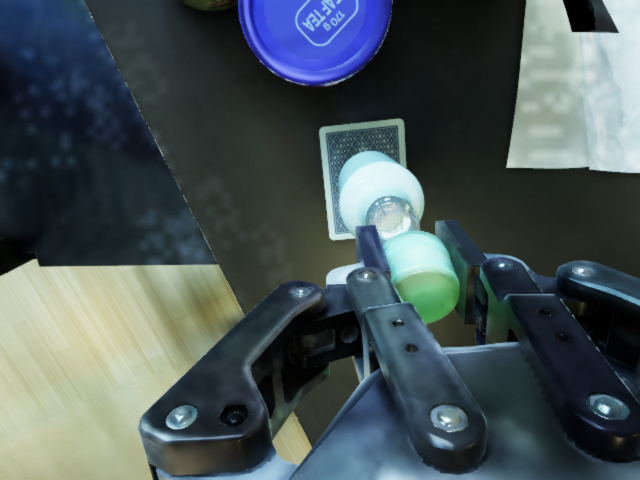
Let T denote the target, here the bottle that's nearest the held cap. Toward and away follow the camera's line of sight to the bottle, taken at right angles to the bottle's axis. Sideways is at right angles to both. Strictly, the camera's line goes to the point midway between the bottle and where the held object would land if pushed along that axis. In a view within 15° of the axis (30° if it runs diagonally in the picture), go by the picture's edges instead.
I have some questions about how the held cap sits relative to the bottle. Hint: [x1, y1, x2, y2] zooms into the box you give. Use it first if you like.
[320, 180, 480, 340]
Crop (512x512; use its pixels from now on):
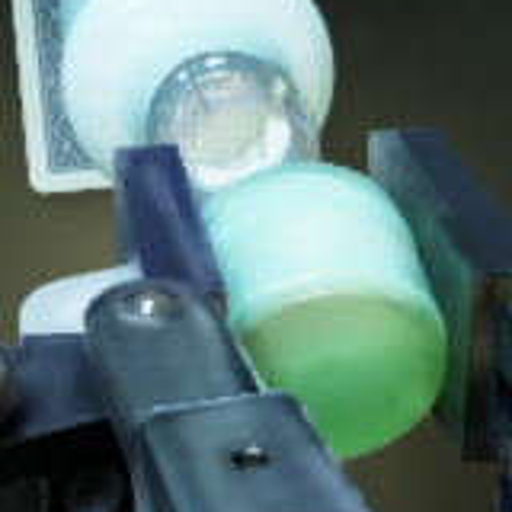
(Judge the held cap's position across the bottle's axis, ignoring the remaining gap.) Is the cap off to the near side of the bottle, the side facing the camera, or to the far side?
far
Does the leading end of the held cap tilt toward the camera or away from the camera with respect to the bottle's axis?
toward
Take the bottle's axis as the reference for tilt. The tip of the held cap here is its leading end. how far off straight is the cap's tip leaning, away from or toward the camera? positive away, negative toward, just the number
-16.2°
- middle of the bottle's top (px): (248, 173)
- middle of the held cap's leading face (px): (291, 259)
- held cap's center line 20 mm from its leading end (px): (328, 374)
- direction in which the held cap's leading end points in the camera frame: [-0.01, -0.53, 0.85]
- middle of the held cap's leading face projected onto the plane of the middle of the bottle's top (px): (251, 184)
